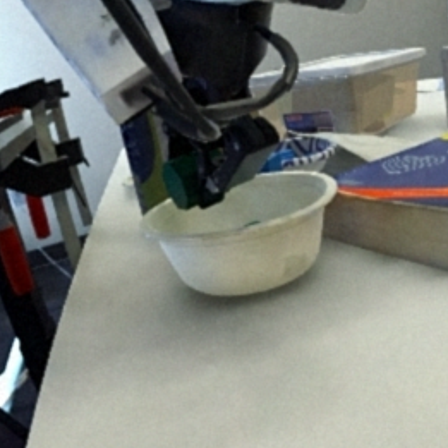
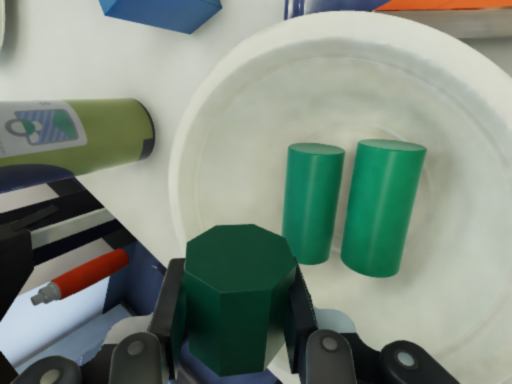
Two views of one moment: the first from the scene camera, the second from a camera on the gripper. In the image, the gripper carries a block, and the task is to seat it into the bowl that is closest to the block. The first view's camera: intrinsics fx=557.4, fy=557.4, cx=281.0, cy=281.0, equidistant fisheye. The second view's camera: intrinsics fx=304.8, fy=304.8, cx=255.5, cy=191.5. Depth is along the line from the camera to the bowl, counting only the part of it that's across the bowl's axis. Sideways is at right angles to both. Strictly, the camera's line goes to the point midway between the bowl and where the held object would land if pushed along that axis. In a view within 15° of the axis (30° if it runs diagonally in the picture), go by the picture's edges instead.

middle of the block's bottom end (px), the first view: (204, 199)
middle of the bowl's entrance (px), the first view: (236, 200)
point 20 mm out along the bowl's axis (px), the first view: (231, 175)
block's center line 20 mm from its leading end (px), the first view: (196, 175)
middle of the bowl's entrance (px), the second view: (307, 234)
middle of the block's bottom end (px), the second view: (265, 269)
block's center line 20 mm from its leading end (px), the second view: (236, 296)
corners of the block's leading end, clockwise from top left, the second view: (250, 222), (289, 239), (280, 313), (246, 294)
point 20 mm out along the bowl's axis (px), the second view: (285, 256)
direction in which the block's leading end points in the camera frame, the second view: [0.59, -0.32, 0.74]
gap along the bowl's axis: 4.9 mm
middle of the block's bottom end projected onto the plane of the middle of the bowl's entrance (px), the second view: (271, 264)
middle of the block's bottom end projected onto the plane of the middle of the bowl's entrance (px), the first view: (205, 205)

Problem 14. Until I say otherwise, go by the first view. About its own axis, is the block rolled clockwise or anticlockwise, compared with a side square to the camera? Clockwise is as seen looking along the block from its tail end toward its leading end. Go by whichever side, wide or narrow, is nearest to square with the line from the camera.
anticlockwise

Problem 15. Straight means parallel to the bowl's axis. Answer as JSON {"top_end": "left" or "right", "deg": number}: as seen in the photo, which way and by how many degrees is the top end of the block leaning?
{"top_end": "left", "deg": 6}

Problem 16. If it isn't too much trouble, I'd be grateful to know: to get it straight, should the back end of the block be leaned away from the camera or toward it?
Toward

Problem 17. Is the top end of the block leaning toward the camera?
No

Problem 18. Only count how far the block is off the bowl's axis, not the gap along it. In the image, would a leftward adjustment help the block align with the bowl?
No
